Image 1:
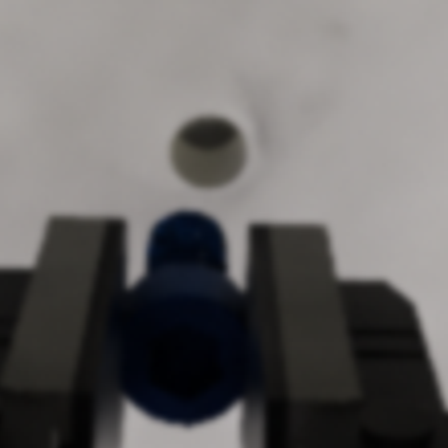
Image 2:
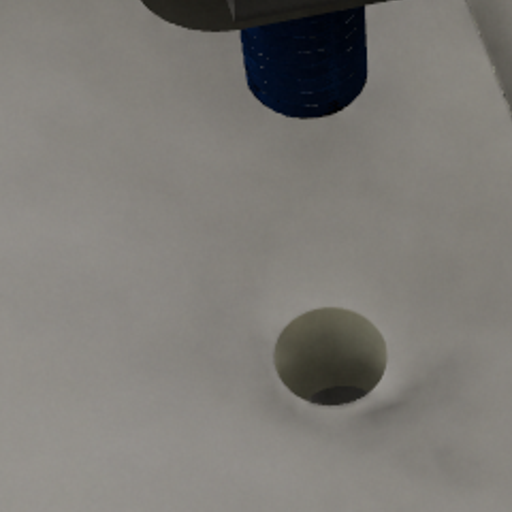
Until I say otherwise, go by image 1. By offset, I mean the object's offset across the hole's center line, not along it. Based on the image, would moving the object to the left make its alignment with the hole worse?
Yes
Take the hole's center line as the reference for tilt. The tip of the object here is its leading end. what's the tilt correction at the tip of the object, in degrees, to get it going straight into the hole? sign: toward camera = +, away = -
+2°
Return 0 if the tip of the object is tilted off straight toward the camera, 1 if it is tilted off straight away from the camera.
1
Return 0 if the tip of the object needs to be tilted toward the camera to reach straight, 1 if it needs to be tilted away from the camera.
0
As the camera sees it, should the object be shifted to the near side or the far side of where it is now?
the far side
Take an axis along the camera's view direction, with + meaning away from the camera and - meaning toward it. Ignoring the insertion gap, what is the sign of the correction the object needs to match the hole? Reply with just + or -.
+
